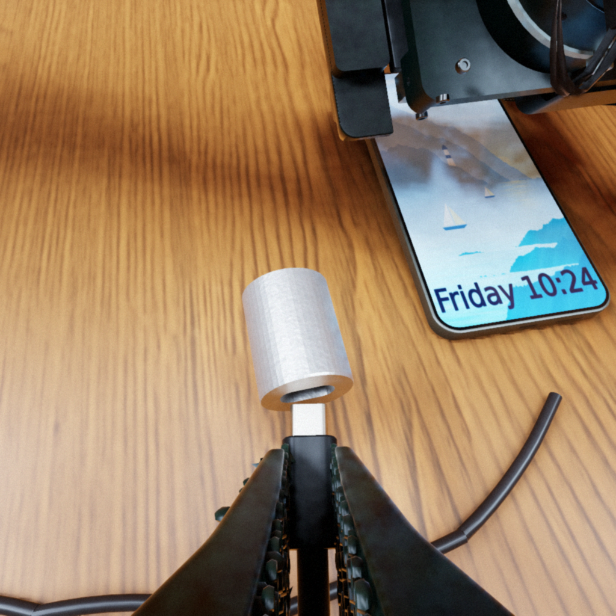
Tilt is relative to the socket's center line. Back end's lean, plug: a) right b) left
b
